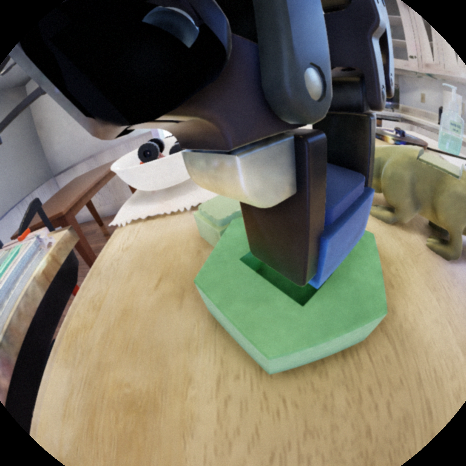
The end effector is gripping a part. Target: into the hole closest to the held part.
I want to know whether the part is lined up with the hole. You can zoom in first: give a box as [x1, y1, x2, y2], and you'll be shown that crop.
[180, 140, 430, 390]
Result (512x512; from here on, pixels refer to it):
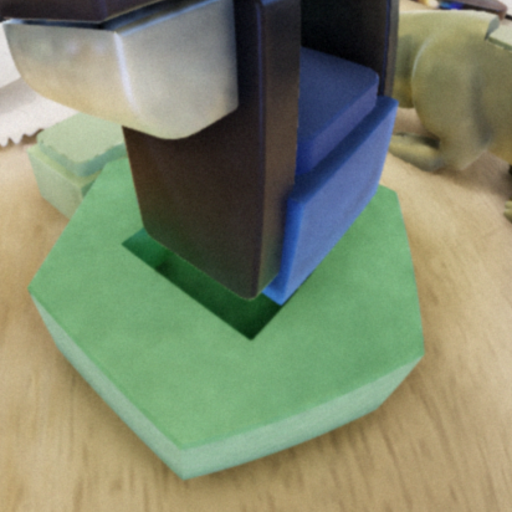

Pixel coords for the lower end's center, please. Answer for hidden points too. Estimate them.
(262, 199)

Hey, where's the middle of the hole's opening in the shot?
(237, 237)

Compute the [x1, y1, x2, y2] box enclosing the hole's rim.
[120, 168, 347, 341]

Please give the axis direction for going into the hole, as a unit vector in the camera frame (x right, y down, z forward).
[0.17, 0.78, 0.60]

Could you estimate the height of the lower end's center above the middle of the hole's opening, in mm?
10.7 mm

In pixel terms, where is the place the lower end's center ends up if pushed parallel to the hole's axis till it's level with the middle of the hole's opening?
(257, 241)

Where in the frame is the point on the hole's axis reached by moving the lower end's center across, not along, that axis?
(240, 195)

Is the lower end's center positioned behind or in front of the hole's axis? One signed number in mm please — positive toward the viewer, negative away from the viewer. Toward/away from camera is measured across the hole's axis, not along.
0.6

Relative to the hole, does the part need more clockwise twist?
No.

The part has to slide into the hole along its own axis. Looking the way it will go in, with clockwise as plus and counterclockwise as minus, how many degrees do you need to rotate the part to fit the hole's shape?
-1.8°

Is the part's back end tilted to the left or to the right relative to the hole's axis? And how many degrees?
Left, 0.2°

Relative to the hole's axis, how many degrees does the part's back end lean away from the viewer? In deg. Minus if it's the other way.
-1.7

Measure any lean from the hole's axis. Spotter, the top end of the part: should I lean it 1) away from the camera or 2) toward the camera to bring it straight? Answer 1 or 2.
1

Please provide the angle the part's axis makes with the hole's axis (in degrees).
1.8°
